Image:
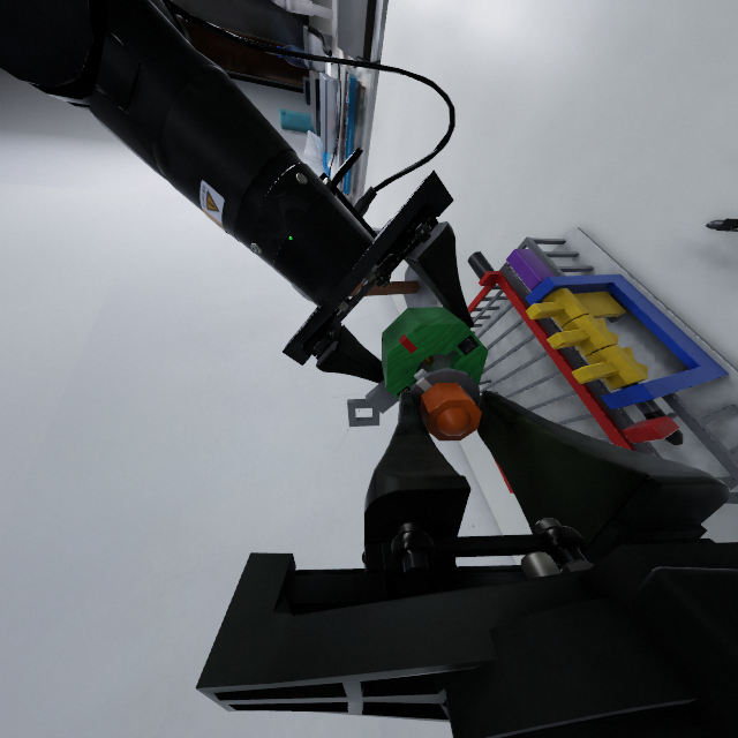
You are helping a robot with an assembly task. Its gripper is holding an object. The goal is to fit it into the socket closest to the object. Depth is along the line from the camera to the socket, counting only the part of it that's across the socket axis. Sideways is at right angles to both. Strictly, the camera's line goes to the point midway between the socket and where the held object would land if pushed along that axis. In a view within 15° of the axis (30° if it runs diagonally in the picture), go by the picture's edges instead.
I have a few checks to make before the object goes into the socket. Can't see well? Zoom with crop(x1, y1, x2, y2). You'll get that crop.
crop(360, 310, 520, 470)
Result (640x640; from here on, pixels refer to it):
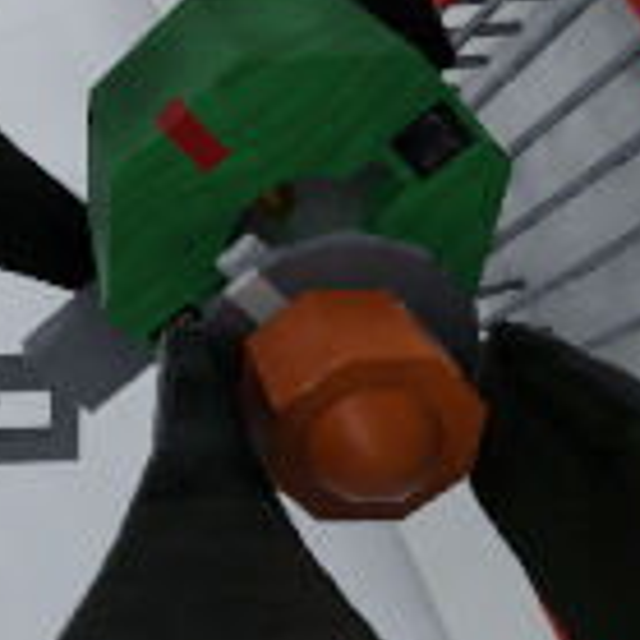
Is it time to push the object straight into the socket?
No. Swing the object's rear end 4° to the far side, pivoting on its leading end. Shift the object 5 mm right and 1 mm to the near side. Then push it straight in.
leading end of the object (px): [303, 311]
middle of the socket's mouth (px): [302, 243]
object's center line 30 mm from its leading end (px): [369, 434]
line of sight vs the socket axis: 36°
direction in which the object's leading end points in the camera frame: [0.00, -0.44, 0.90]
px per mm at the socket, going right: 6.1
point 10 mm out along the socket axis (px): [321, 275]
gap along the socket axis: 14 mm
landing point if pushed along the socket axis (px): [277, 264]
